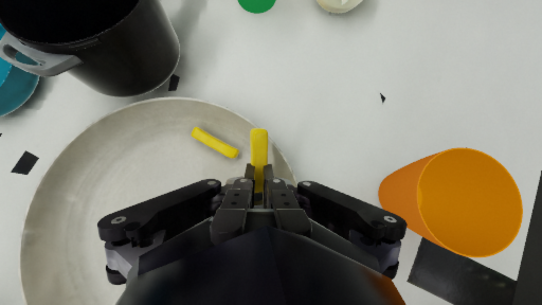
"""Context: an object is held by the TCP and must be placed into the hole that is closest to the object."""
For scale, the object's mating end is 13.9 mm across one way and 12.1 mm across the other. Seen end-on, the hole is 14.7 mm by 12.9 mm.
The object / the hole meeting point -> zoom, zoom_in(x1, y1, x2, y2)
zoom_in(220, 110, 330, 220)
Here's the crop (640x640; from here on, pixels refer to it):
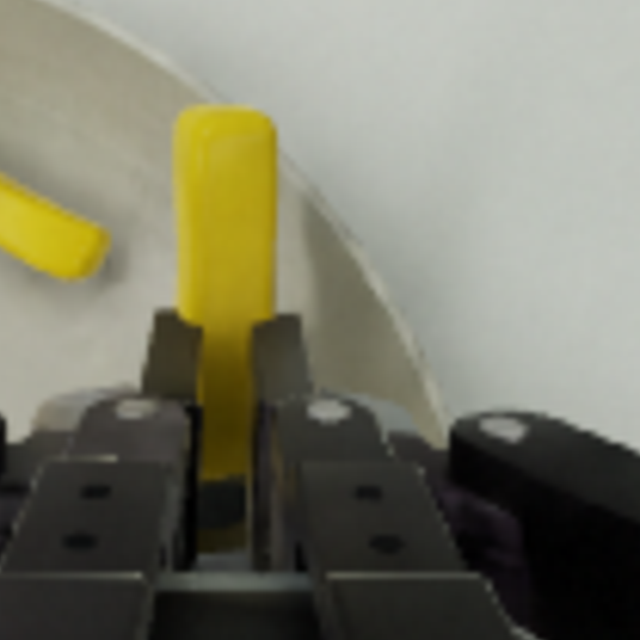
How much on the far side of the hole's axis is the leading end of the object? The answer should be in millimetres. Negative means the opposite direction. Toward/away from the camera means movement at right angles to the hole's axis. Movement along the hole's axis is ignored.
7.8
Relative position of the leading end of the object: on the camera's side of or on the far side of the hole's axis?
far side
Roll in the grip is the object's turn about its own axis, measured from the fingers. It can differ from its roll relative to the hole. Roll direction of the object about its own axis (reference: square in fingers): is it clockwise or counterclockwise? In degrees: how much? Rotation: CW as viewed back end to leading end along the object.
Unclear from this view: probably between 14 degrees counterclockwise and 44 degrees counterclockwise. I'd look again from closer, or from another side.
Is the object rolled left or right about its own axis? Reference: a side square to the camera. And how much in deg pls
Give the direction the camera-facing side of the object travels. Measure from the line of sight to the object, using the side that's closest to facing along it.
Unclear from this view: probably between 2 degrees left and 28 degrees right. A closer look or another angle would help.
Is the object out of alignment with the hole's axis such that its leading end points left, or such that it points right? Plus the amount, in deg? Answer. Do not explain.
left, 6 degrees
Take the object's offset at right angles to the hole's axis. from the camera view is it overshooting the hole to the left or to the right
to the right
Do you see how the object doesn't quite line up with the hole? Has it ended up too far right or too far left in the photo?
It's ended up too far right.
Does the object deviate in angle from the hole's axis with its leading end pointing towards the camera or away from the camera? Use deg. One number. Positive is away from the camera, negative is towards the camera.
0
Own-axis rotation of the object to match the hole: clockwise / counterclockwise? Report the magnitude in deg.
Can't tell exactly from this view: somewhere between 44 degrees clockwise and 14 degrees clockwise. I'd look again from closer, or from another side.
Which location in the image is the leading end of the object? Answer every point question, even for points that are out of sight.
(216, 468)
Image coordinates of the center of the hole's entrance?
(196, 506)
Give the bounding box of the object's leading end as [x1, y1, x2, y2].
[175, 450, 257, 487]
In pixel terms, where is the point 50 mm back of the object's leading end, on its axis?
(226, 135)
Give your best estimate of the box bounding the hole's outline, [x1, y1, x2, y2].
[142, 482, 248, 532]
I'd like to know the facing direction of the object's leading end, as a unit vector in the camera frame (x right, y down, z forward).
[-0.05, 0.96, 0.28]
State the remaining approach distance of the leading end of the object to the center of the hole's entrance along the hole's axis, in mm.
1.6 mm
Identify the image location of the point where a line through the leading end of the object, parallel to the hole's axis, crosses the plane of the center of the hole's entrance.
(217, 477)
